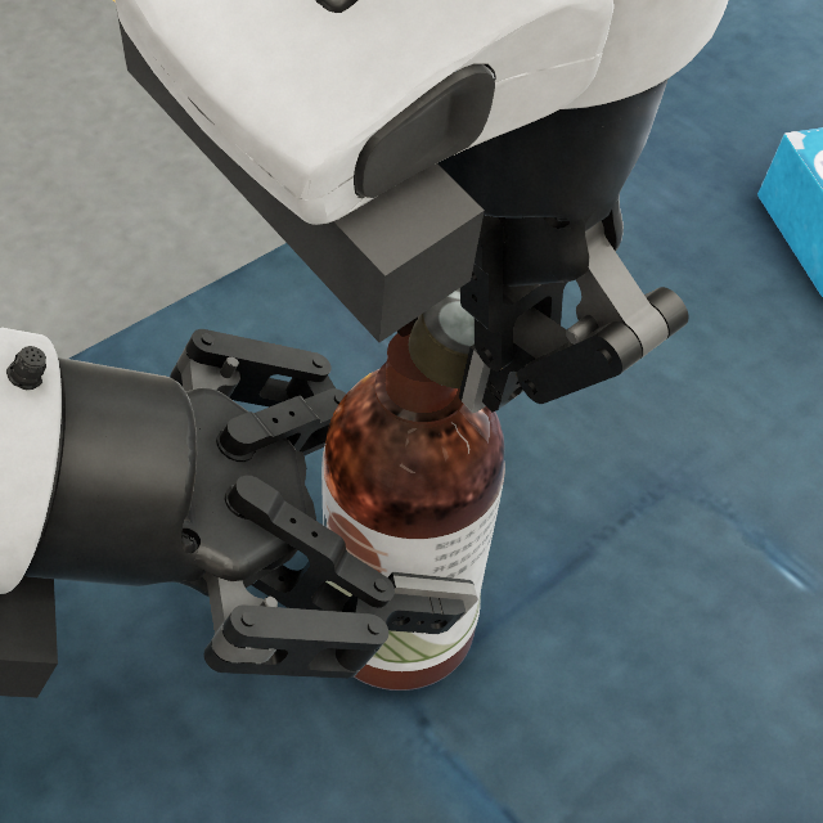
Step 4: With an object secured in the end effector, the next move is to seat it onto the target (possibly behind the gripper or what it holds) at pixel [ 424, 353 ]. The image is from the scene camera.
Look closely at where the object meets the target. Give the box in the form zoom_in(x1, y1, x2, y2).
zoom_in(330, 250, 560, 480)
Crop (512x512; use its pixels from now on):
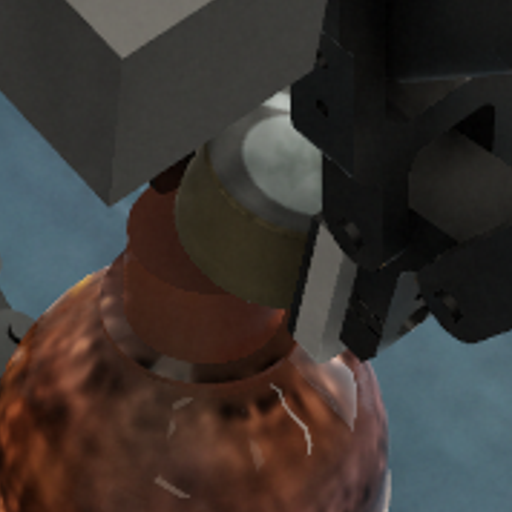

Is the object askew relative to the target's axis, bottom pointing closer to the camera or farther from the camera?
Farther

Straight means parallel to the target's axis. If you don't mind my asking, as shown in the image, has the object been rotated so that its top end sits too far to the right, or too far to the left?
Its top end sits 10° too far to the right.

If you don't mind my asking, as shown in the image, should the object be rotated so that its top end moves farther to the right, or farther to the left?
Its top end should move 10° farther to the left.

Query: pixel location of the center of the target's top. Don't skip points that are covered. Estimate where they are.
(210, 230)

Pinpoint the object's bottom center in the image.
(275, 226)

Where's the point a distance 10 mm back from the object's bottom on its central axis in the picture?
(291, 185)

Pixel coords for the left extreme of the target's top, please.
(126, 222)

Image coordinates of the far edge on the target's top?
(217, 169)

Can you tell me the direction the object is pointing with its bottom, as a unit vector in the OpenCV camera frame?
[-0.21, 0.56, 0.80]

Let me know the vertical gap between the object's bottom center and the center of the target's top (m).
0.0042

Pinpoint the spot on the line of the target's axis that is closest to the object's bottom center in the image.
(211, 212)

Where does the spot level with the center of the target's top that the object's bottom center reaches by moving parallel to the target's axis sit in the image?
(272, 244)
